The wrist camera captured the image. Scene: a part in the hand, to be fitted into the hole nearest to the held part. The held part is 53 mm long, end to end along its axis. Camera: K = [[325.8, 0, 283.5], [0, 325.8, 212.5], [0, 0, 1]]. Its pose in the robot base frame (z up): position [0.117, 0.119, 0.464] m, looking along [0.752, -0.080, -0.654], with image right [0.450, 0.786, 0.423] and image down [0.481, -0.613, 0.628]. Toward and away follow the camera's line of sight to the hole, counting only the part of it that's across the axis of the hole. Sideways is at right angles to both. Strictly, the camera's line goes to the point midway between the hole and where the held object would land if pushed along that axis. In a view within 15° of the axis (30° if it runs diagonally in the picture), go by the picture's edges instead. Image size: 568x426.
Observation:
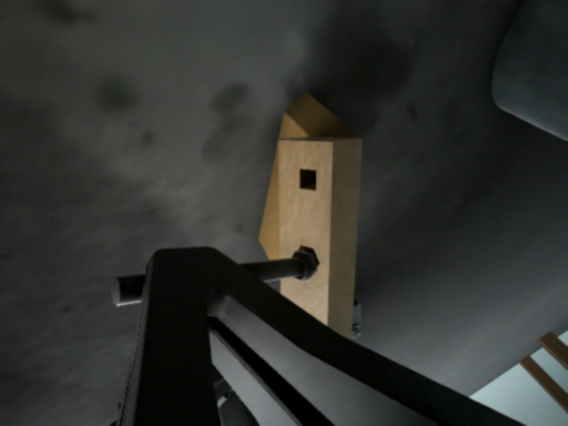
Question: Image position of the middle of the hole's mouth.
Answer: (306, 259)
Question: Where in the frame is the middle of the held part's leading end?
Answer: (307, 265)
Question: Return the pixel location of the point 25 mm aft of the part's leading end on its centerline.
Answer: (238, 274)
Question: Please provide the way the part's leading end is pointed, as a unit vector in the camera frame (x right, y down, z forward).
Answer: [0.74, 0.02, 0.68]
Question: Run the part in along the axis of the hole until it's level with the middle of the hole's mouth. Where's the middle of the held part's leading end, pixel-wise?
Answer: (328, 253)
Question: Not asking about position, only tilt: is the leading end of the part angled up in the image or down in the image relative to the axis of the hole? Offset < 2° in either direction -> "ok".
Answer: Down
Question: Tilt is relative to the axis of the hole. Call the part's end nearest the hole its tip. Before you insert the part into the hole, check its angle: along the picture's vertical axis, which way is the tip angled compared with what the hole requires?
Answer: Down
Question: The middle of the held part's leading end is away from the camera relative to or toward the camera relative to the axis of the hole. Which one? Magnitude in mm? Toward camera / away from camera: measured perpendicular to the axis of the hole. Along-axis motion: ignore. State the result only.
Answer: 9.3 mm toward
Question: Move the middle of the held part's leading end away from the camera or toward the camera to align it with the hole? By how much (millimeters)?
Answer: 9.3 mm away
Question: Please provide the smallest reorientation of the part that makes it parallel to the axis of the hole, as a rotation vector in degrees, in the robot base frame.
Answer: [-6, 12, 6]
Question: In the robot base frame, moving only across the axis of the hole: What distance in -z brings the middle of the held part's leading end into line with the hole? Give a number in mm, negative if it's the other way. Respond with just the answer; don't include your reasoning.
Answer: 5.1
